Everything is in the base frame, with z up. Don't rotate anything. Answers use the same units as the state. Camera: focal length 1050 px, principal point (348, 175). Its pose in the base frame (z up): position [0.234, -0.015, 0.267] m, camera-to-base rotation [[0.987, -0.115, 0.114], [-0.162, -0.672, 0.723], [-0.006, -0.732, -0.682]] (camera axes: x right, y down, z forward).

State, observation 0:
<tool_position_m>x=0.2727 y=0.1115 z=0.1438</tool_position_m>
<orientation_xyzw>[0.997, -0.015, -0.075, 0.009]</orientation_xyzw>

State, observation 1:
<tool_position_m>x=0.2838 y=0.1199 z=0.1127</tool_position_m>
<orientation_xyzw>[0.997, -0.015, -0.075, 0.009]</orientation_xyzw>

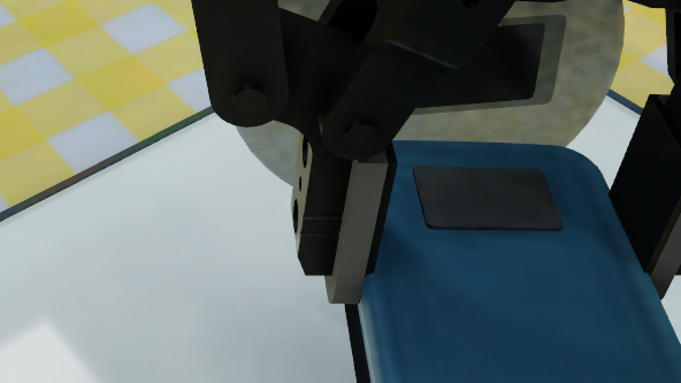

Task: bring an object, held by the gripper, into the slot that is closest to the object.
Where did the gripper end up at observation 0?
x=0.2727 y=0.1115 z=0.1438

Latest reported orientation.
[0.997, -0.015, -0.075, 0.009]

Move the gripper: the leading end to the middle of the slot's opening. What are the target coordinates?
x=0.2842 y=0.1547 z=0.1161
